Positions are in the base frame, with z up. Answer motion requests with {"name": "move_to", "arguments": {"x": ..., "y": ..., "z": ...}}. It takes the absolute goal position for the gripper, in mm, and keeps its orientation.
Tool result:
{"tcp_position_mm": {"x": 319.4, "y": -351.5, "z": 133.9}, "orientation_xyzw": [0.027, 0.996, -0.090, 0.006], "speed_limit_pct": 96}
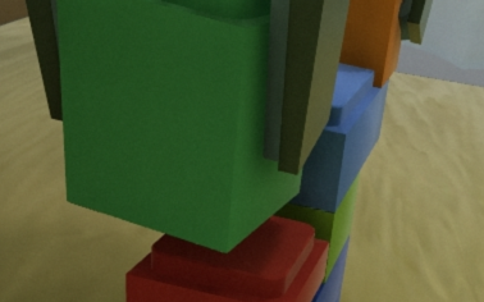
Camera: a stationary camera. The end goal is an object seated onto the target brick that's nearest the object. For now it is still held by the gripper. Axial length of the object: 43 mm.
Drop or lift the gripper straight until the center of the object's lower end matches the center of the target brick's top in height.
{"name": "move_to", "arguments": {"x": 319.4, "y": -351.5, "z": 126.5}}

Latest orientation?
[0.027, 0.996, -0.090, 0.006]
